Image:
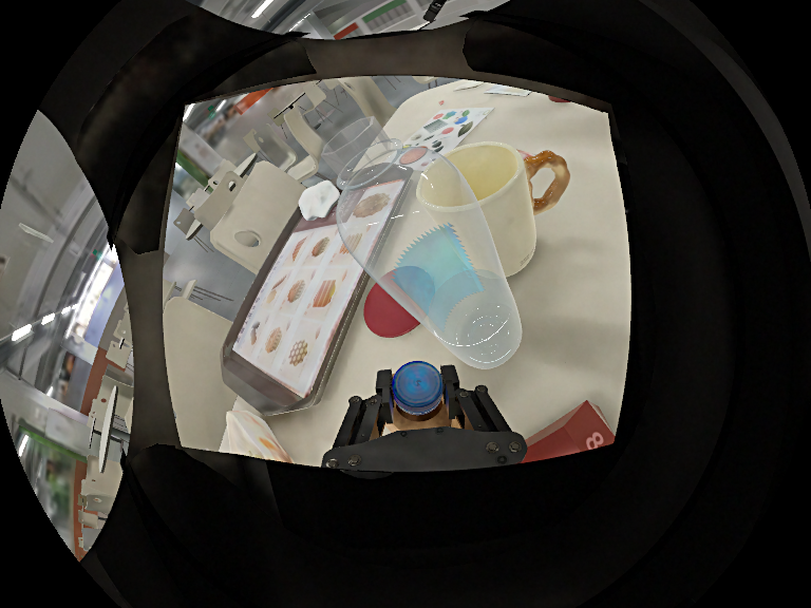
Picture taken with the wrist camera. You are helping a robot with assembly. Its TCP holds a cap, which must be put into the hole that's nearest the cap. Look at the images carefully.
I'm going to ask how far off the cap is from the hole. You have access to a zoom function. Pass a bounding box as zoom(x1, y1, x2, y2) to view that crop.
zoom(360, 360, 470, 470)
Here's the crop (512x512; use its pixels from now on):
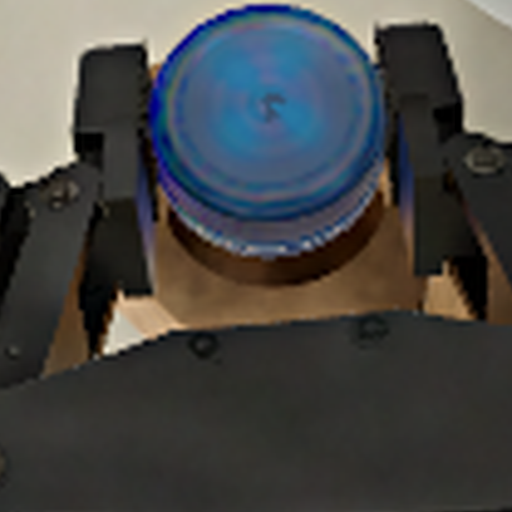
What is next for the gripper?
Swing the cap's tail end 6 degrees farther from the camera, pivoting on its leading end. Shift the cap 1.8 mm closer to the camera. Then guide it straight in.
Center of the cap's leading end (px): [269, 150]
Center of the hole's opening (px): [274, 183]
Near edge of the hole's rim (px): [281, 287]
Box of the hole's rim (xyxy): [161, 85, 388, 288]
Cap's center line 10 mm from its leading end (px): [268, 124]
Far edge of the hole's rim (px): [267, 86]
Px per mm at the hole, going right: 7.0
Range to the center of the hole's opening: 19.4 cm
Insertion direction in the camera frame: [0.07, 0.70, 0.71]
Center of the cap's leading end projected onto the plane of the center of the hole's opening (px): [270, 172]
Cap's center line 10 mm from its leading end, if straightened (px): [266, 117]
